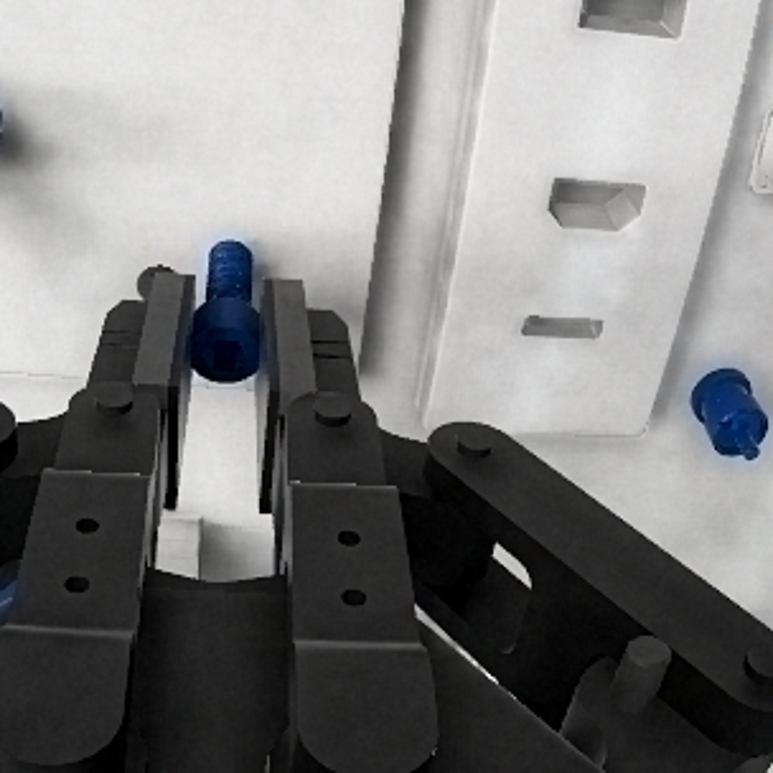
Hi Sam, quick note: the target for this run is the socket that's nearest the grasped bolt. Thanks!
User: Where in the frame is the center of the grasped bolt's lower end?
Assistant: (231, 256)
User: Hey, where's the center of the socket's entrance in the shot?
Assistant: (160, 286)
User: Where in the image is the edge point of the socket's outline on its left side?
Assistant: (137, 283)
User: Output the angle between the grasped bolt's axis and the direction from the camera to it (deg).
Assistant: 35
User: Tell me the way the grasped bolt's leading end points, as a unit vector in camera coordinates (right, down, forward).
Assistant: [0.05, -0.57, 0.82]
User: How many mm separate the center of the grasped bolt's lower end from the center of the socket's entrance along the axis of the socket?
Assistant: 0.7 mm
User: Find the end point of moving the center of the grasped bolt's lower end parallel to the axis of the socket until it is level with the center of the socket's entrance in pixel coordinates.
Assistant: (231, 255)
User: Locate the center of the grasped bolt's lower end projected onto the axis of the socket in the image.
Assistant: (160, 288)
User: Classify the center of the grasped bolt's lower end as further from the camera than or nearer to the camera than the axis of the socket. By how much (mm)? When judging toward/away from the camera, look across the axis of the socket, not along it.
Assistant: 8.7 mm nearer
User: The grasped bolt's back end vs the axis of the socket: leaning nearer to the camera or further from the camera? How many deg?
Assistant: 6° further
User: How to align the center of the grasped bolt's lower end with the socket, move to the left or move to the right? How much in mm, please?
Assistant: 12.4 mm left
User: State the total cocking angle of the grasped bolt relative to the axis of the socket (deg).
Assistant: 6
